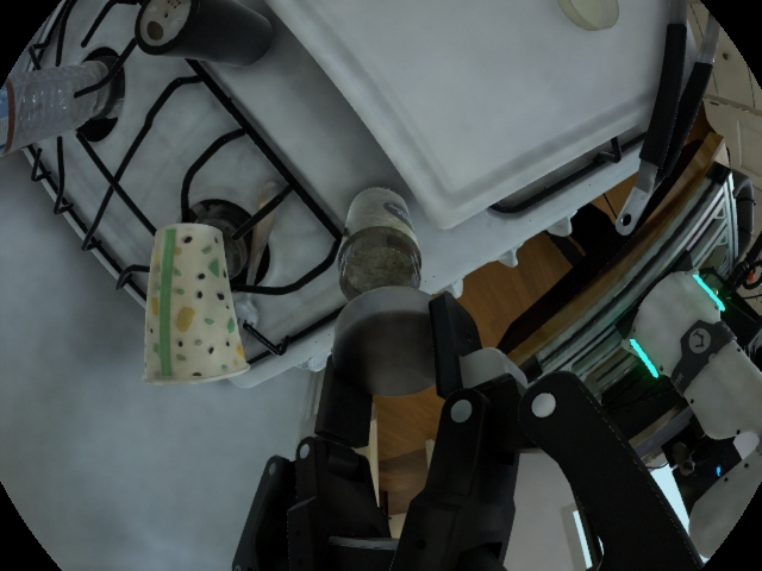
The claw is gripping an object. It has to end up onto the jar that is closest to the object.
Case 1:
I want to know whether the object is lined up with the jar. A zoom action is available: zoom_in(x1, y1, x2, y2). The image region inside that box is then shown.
zoom_in(310, 200, 500, 390)
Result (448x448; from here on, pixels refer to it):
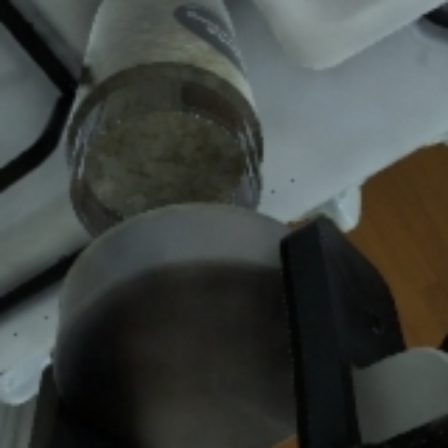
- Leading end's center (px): [197, 318]
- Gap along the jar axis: 32.7 mm
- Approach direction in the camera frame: [-0.01, -0.56, 0.83]
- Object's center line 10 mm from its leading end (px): [200, 361]
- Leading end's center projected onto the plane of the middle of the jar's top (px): [190, 205]
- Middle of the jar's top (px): [165, 191]
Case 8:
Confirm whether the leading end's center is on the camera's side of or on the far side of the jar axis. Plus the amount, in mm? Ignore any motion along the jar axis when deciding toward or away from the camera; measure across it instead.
3.6 mm to the far side
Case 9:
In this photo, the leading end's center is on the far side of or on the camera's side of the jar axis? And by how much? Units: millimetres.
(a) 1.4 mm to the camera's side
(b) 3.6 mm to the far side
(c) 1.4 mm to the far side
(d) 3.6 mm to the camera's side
b
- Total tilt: 2.3°
